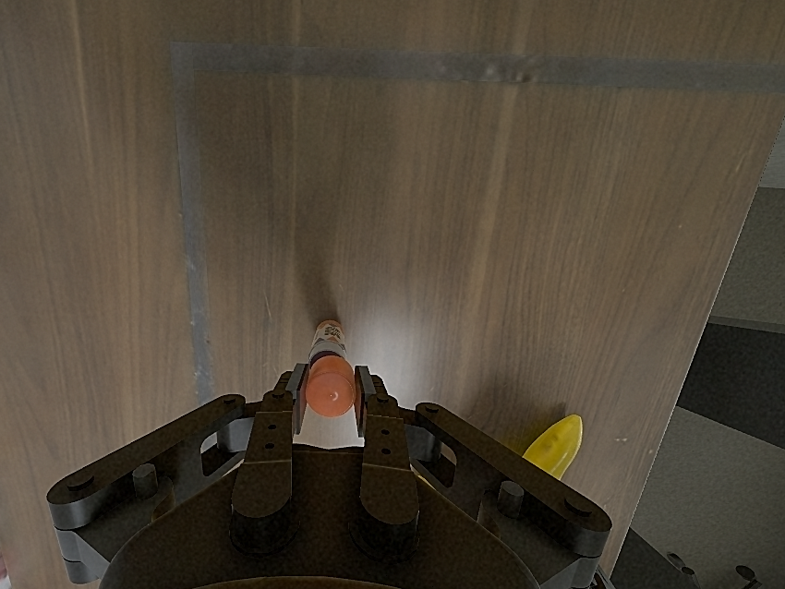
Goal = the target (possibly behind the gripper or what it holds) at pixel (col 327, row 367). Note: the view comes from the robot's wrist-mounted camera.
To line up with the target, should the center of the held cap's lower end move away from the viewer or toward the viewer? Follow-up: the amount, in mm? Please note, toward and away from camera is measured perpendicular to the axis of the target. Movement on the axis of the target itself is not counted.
Toward, 2.0 mm
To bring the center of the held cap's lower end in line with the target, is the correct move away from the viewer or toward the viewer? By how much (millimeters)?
Toward, 2.0 mm
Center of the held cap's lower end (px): x=331, y=377
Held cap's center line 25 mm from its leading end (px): x=330, y=395
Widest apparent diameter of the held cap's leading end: 45 px
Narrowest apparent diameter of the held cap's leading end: 42 px
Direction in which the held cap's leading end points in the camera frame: [0.03, -0.23, 0.97]
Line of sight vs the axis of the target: 20°
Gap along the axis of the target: 10.2 mm
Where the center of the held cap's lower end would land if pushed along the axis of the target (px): x=331, y=370
